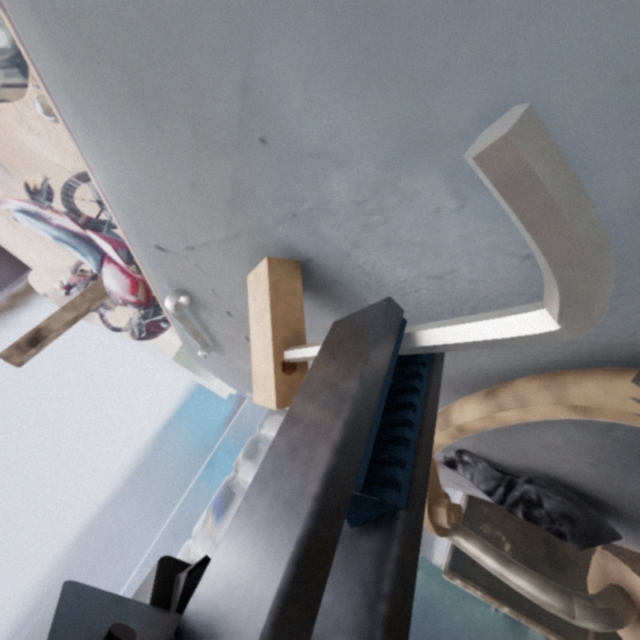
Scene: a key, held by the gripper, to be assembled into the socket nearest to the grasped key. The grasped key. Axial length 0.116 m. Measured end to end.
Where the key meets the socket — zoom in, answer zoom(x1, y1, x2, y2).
zoom(250, 330, 350, 430)
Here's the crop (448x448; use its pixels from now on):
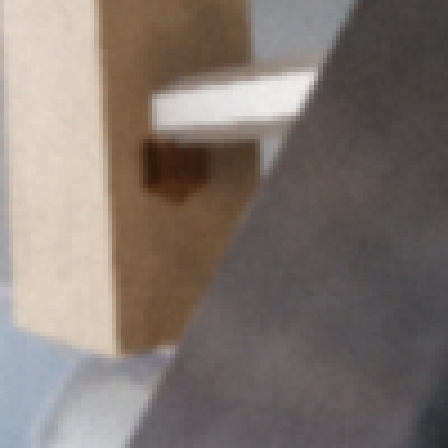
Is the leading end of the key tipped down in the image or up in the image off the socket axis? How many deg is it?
Down, 1°
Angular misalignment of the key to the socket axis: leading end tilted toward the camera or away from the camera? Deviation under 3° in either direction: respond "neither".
neither
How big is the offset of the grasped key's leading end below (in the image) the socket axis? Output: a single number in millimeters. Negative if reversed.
-5.6
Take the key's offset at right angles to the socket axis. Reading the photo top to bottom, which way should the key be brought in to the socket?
Toward the bottom
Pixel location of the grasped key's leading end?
(179, 111)
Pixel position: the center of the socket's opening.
(176, 162)
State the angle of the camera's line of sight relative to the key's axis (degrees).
24°
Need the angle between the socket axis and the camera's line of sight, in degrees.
24°
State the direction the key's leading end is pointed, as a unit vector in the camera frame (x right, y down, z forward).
[-0.50, 0.17, 0.85]
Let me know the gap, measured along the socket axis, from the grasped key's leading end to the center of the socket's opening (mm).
3.3 mm
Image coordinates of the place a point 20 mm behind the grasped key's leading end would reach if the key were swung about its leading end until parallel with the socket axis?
(267, 101)
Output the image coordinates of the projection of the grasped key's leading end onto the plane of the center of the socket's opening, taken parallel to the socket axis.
(167, 112)
